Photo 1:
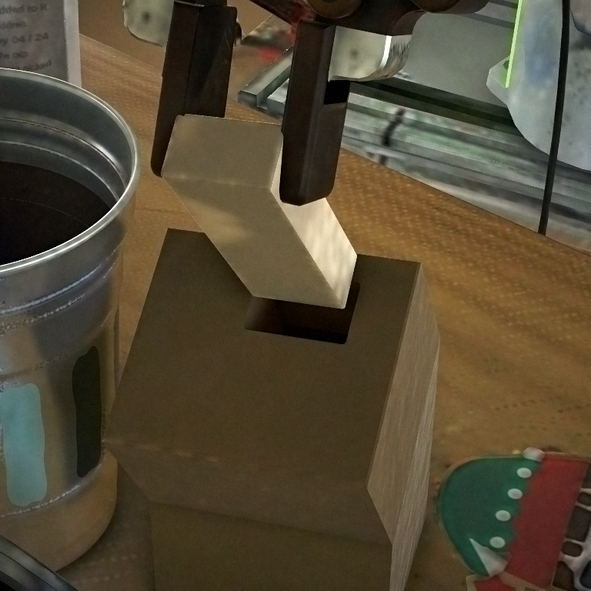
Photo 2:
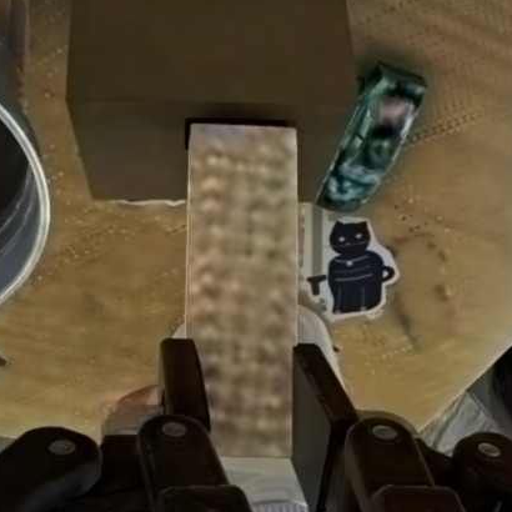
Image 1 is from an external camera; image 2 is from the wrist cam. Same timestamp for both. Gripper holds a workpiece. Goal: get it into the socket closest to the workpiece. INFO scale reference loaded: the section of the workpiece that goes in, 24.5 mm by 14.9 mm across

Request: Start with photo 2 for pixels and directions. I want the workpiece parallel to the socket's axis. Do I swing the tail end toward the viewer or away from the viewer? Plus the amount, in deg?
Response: Toward, 7°

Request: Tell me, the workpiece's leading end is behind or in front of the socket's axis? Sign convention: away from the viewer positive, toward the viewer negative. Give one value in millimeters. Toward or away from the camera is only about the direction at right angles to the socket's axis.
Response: -7

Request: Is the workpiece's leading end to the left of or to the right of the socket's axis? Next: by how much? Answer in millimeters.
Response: 0 mm

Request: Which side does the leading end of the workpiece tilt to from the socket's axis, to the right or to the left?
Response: Right

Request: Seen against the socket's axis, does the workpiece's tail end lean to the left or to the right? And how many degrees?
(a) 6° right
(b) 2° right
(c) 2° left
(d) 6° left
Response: c

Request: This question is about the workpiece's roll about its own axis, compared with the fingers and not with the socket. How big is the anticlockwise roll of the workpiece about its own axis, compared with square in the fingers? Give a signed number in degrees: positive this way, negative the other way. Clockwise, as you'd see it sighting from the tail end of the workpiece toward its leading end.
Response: +5

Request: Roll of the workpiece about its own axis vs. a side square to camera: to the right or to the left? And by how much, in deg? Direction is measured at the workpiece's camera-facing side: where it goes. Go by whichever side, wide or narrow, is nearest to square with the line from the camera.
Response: Right, 5°
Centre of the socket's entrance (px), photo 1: (301, 305)
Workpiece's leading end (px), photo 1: (304, 275)
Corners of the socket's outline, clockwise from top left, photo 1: (259, 268), (361, 282), (345, 344), (242, 329)
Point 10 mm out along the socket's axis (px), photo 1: (294, 288)
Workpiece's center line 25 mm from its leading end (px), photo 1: (280, 239)
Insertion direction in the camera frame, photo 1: [0.19, 0.44, 0.88]
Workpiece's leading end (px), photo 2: (240, 135)
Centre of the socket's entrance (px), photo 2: (238, 135)
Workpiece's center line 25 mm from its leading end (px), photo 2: (240, 237)
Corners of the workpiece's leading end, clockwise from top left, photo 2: (190, 122), (296, 126), (287, 148), (188, 144)
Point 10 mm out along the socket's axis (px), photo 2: (240, 171)
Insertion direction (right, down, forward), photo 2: [0.02, -0.99, 0.17]
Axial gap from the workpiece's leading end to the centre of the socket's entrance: 4 mm
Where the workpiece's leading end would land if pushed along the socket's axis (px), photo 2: (240, 122)
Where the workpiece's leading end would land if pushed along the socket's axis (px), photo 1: (307, 282)

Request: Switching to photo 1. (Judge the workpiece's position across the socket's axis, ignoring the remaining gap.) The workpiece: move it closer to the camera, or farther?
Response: Closer

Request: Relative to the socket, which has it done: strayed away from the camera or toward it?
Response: away

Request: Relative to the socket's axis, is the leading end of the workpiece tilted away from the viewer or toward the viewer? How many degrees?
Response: Away, 5°

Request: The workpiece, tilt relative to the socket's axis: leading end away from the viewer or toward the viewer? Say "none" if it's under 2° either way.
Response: Away
